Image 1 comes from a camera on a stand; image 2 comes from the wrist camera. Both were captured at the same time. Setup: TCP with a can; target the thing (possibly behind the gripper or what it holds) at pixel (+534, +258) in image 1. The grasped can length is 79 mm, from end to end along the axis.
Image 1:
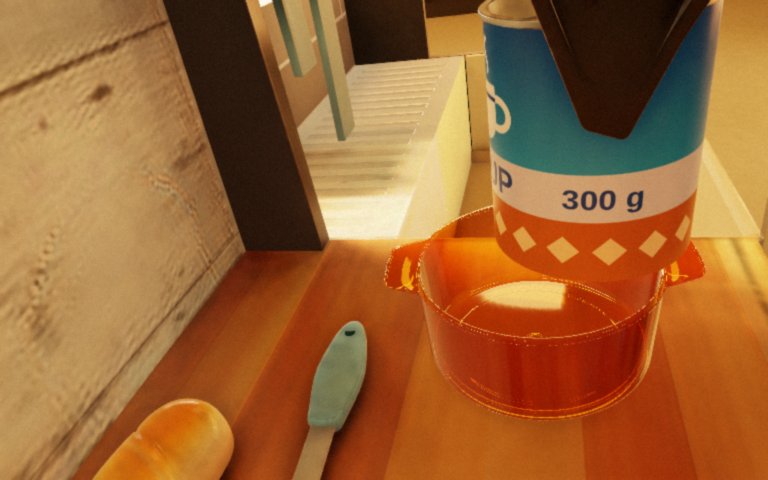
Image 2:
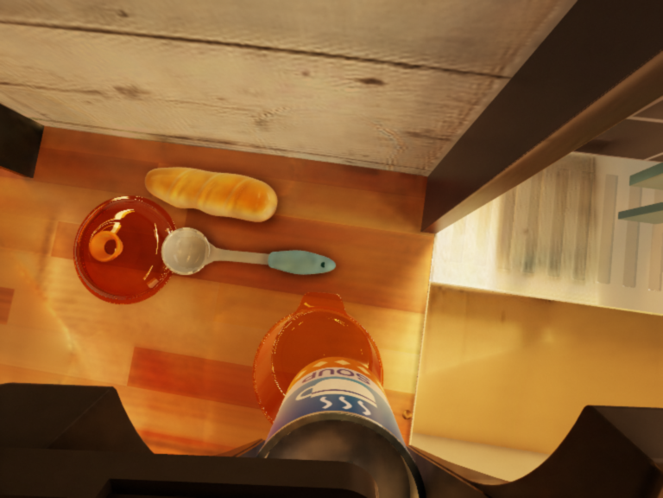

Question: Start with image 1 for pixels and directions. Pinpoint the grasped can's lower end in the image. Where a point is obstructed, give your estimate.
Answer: (587, 229)
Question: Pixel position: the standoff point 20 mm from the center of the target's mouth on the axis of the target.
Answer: (533, 208)
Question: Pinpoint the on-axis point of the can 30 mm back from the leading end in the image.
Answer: (590, 151)
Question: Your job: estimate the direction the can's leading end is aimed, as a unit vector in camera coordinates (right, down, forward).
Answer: [0.15, 0.85, 0.50]
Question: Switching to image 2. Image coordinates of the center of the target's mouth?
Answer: (317, 375)
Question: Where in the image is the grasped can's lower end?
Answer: (335, 410)
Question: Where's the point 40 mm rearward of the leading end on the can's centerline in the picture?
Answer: (335, 447)
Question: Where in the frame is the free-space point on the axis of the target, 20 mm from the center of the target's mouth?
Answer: (313, 386)
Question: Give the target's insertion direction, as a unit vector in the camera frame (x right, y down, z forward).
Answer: [0.04, 0.08, 1.00]
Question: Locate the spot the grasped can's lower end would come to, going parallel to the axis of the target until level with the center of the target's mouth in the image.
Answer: (335, 408)
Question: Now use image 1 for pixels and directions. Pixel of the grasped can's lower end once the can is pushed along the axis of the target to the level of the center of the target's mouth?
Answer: (587, 235)
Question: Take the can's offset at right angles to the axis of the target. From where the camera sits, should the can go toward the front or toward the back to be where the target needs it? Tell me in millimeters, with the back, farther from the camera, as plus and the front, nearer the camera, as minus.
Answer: -15 mm
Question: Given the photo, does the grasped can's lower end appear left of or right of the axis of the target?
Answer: right
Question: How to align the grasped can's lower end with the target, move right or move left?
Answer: left
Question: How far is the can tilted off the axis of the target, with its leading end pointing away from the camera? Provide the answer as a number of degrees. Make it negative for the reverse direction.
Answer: -1
